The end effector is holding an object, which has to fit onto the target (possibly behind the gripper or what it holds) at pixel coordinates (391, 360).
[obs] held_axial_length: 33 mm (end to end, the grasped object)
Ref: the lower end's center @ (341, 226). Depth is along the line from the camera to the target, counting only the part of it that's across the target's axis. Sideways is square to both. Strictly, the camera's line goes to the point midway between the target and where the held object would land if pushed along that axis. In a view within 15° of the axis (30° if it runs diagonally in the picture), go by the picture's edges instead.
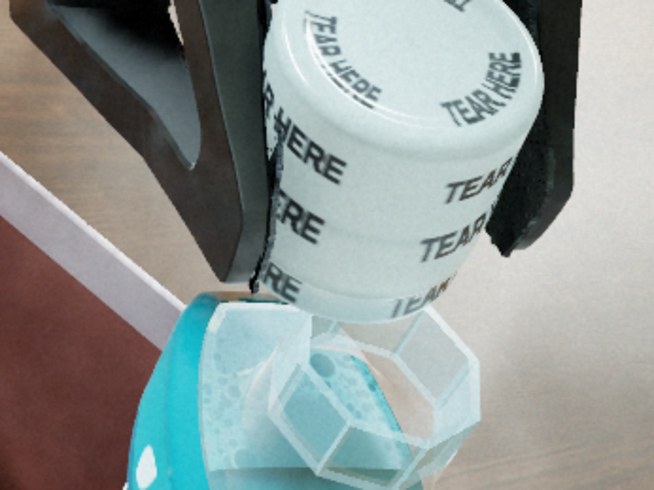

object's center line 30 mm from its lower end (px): (407, 59)
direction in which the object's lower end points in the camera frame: [-0.23, 0.54, 0.81]
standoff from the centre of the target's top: 6.3 mm
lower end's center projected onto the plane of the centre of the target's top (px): (323, 258)
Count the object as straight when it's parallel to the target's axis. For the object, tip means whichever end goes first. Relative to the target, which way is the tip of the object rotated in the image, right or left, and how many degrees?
Right, 5 degrees
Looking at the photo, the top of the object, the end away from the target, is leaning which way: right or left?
left
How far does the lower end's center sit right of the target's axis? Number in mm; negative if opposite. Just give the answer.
-14.4
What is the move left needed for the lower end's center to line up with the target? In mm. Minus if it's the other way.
-14.4
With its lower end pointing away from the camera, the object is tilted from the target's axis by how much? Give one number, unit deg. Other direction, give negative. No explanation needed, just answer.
10
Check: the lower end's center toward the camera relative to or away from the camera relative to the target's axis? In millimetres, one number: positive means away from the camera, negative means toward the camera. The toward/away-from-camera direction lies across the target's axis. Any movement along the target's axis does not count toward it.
9.8
